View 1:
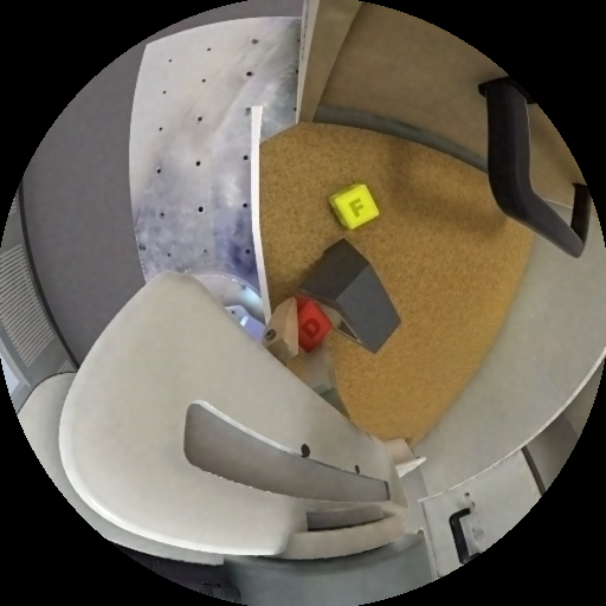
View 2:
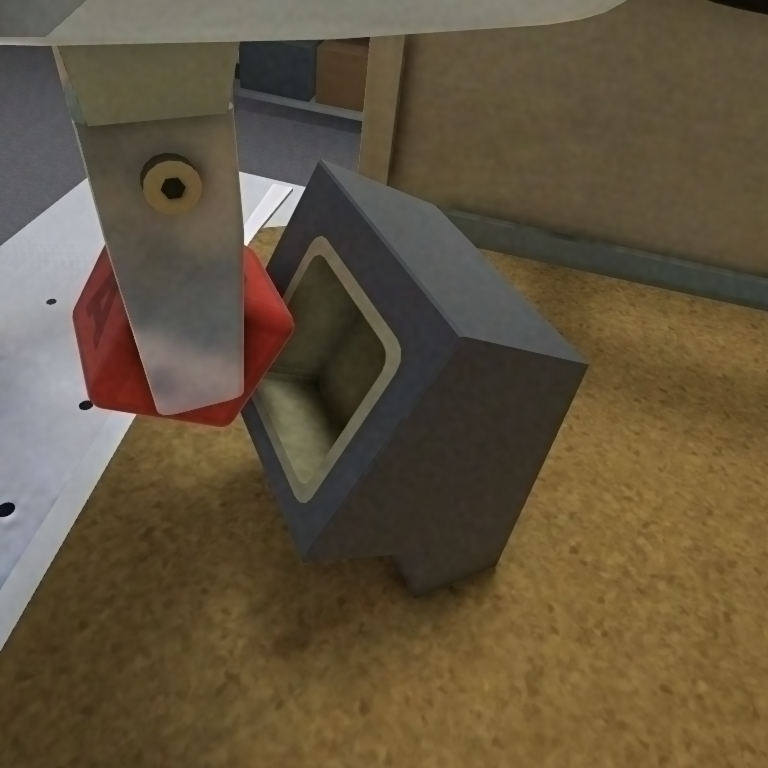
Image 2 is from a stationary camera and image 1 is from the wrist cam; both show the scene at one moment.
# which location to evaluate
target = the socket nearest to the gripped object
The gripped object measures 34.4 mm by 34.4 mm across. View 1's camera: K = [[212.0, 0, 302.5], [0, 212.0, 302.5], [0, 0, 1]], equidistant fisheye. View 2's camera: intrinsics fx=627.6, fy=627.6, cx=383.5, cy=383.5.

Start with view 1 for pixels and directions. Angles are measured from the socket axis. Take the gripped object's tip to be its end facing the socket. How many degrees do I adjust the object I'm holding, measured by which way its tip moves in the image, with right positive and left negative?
2.6°

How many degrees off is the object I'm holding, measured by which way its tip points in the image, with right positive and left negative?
-2.6°

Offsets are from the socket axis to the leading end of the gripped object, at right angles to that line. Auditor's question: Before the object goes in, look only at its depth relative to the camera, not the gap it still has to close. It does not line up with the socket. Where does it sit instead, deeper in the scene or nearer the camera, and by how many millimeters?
Nearer the camera, 3.3 mm

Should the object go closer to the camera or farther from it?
Farther

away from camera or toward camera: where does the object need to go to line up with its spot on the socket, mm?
away from camera, 3.3 mm

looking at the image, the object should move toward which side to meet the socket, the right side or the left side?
the right side

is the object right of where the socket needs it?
no

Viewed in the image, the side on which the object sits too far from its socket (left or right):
Left

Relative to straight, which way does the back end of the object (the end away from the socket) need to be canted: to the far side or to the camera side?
Far side

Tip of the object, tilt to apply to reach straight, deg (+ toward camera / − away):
5.4°
